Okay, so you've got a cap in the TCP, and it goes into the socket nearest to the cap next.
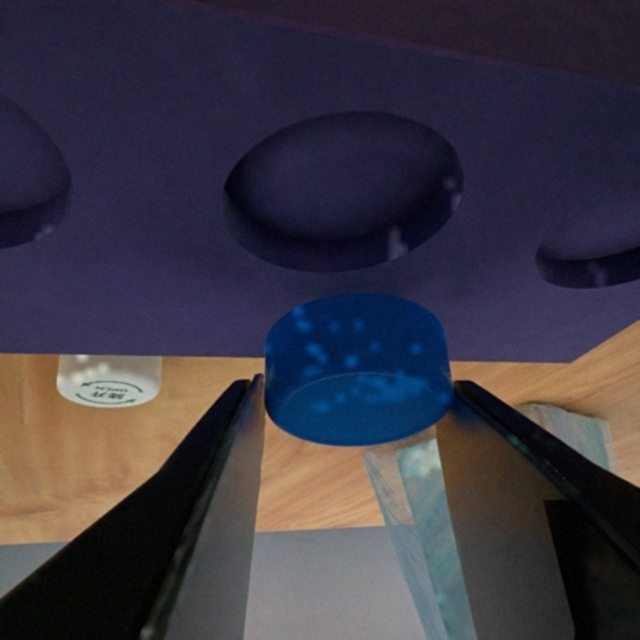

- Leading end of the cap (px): x=354, y=348

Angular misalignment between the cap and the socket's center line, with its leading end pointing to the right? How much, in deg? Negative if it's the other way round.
3

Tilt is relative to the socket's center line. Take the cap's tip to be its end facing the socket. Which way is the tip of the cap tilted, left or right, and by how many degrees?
Right, 3 degrees
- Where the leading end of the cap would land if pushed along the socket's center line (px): x=344, y=274
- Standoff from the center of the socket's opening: 14.9 mm
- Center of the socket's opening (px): x=342, y=207

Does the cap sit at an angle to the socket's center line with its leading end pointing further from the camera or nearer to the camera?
Further

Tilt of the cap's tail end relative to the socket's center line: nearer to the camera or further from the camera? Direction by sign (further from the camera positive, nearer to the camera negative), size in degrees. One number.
-9

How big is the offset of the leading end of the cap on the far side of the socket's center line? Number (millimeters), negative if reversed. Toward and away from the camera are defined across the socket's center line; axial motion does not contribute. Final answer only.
19.0

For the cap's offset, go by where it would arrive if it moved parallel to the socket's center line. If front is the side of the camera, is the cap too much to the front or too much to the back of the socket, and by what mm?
Too much to the back, 19.0 mm.
